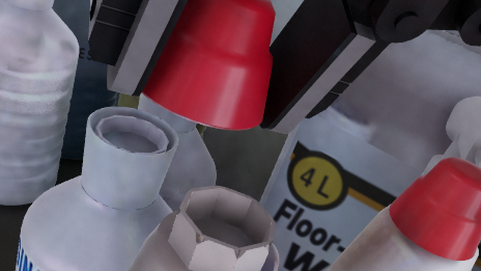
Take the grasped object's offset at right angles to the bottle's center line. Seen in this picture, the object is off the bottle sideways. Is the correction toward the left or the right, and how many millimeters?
Toward the right, 18.3 mm
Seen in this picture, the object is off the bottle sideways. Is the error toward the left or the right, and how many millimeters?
Toward the left, 18.3 mm
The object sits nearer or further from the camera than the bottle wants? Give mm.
Further, 4.7 mm.
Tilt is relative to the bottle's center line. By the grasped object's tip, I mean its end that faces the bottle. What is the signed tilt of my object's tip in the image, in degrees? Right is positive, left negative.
-2°
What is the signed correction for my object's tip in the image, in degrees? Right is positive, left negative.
2°
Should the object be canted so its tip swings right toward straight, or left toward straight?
Right
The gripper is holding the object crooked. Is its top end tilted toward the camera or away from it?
away
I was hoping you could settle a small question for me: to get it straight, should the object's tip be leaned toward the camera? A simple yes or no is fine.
No
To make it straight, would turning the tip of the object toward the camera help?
No
